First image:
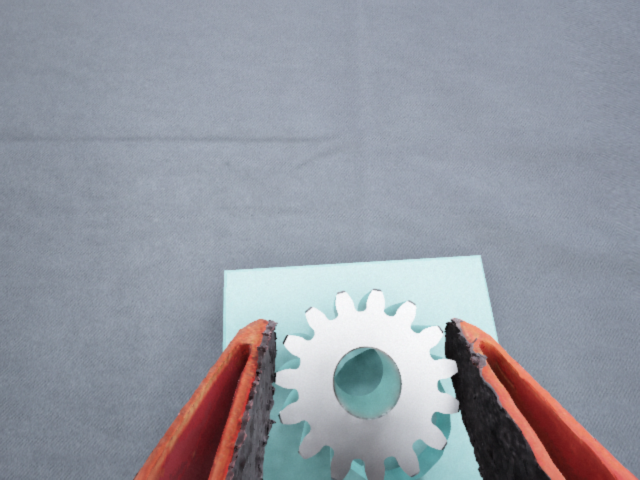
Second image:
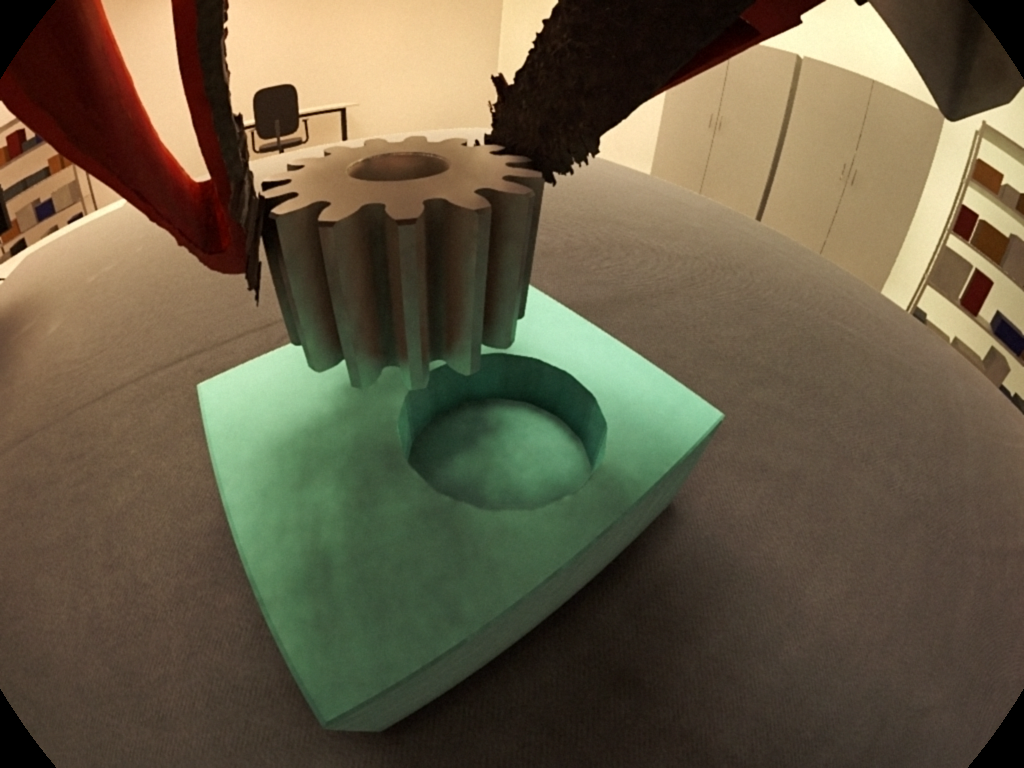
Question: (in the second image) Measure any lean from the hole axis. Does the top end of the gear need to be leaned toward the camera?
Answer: No

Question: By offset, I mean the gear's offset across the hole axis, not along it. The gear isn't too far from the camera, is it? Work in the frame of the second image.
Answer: Yes, it is.

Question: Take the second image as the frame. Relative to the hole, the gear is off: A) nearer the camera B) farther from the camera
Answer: B

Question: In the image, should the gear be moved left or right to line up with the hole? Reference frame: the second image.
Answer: Right

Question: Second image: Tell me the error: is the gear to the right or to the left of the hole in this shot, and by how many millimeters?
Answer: To the left, 18 millimeters
